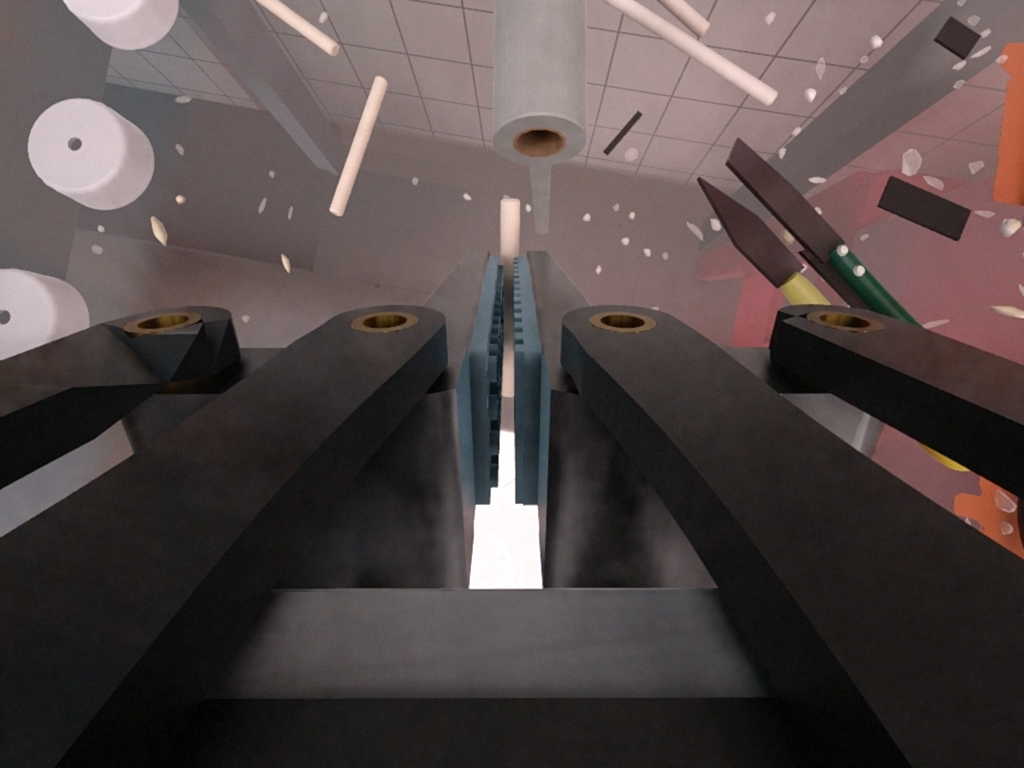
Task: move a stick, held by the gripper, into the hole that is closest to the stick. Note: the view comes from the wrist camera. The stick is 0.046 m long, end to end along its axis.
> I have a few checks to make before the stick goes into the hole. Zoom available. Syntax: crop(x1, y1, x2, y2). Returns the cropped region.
crop(330, 60, 650, 380)
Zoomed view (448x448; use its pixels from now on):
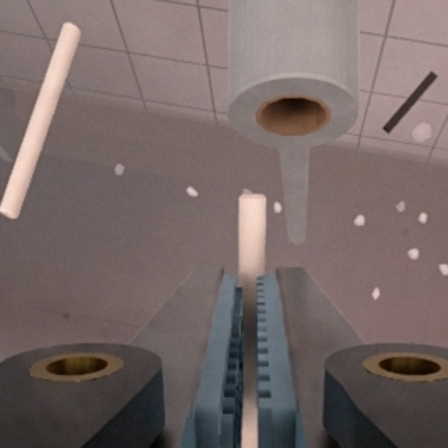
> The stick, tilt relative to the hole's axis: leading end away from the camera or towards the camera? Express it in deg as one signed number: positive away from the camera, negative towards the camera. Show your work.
If it were straight, the stick would be seen about 66° from end-on
It's seen about 93° from end-on
Its rear end leans 93 - 66 = 27° away from the camera, so its leading end points towards the camera
Final answer: -27
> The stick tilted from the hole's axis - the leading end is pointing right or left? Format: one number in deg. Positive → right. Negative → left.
+1
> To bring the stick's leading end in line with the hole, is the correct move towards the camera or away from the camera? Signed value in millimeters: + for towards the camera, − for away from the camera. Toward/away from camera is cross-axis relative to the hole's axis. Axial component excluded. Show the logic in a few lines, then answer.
Leading end at [252, 194], hole at [293, 116]
Gap along the axis ≈ 11.1 mm
Pushed straight in, it lands at [253, 123]
Its miss has a component of 6.7 px away from the camera
Scale that way ≈ 3.58 px/mm
Offset = 6.7 / 3.58 = 1.9 mm
Final answer: +1.9
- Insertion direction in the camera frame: [0.01, -1.00, 0.05]
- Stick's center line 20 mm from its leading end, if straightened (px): [251, 324]
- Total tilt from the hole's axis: 27°
